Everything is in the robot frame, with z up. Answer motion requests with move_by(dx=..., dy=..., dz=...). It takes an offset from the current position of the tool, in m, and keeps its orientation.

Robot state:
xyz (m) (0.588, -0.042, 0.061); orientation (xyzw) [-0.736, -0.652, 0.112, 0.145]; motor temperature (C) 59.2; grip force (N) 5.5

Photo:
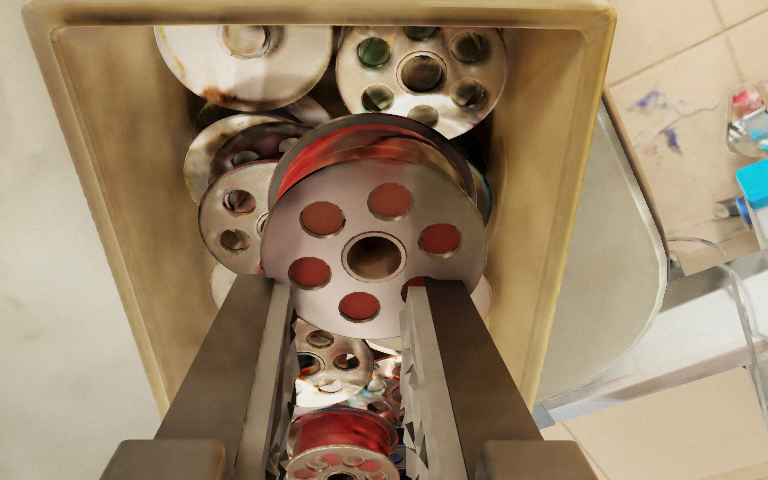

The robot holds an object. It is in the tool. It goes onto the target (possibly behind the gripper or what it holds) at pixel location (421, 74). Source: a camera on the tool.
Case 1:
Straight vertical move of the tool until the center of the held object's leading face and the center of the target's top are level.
move_by(dx=0.000, dy=0.000, dz=-0.027)

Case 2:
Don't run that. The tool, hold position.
move_by(dx=0.000, dy=0.000, dz=0.000)

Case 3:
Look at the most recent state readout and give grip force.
5.5 N
